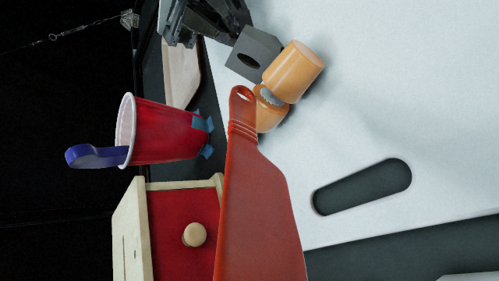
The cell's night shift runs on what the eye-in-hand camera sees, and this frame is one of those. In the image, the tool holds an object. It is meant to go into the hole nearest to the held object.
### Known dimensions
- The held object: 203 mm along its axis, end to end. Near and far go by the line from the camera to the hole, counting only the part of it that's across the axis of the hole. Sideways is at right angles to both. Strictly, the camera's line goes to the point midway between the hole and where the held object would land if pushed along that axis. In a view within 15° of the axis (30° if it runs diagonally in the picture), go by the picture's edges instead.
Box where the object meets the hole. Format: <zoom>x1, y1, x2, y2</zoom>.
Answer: <zoom>180, 20, 330, 170</zoom>
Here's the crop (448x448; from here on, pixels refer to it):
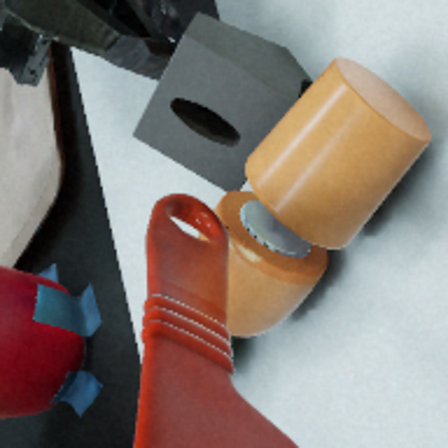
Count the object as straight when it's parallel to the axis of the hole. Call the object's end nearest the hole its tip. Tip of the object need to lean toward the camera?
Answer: Yes
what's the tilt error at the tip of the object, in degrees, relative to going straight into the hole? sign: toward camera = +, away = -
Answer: -9°
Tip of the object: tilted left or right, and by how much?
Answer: Left by 10°
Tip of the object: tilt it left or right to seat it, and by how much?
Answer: Right by 10°
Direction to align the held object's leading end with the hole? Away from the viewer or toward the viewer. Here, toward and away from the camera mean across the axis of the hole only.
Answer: toward
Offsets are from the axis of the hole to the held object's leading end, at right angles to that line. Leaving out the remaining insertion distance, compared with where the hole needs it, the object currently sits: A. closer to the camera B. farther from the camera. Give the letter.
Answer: B
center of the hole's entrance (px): [205, 122]
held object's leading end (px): [187, 205]
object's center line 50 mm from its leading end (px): [194, 294]
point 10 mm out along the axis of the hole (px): [199, 135]
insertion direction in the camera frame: [0.17, -0.62, 0.76]
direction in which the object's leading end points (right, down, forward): [-0.05, -0.57, 0.82]
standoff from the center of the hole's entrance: 33.4 mm
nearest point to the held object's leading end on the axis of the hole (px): [184, 170]
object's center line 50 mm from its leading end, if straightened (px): [146, 307]
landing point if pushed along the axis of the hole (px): [208, 156]
